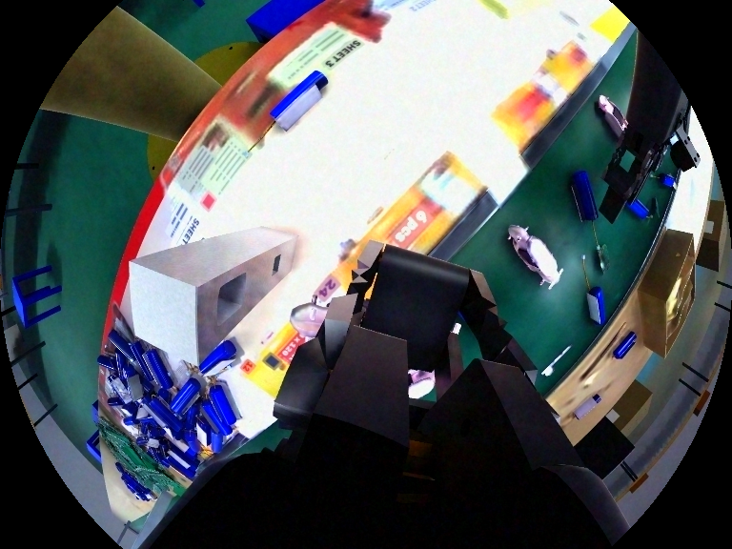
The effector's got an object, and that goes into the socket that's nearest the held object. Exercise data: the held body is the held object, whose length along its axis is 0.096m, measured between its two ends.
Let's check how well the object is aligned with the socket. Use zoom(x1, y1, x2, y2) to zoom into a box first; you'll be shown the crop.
zoom(170, 210, 350, 390)
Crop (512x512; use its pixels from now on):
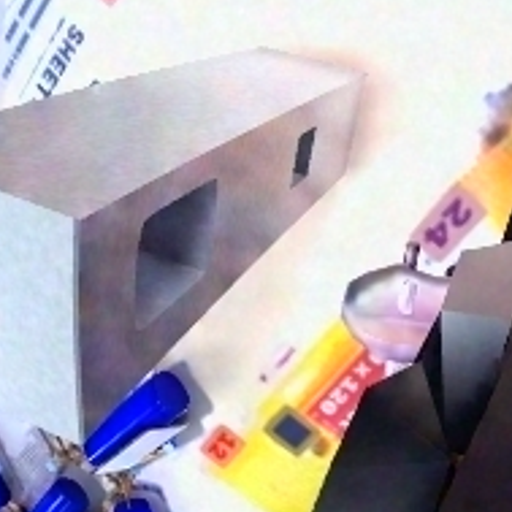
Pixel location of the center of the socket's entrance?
(178, 250)
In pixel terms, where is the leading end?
(344, 299)
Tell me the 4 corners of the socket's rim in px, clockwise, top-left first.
(138, 222), (221, 171), (209, 270), (133, 341)
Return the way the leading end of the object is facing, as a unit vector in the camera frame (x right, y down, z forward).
[-0.95, -0.21, -0.21]
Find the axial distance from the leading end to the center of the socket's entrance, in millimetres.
30.9
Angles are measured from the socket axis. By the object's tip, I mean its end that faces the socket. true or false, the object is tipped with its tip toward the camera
true
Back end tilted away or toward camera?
away
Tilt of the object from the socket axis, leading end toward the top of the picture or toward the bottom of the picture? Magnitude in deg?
4° down
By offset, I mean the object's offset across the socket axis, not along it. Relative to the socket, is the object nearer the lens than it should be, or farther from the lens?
Farther
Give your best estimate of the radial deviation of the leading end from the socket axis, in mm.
6.3
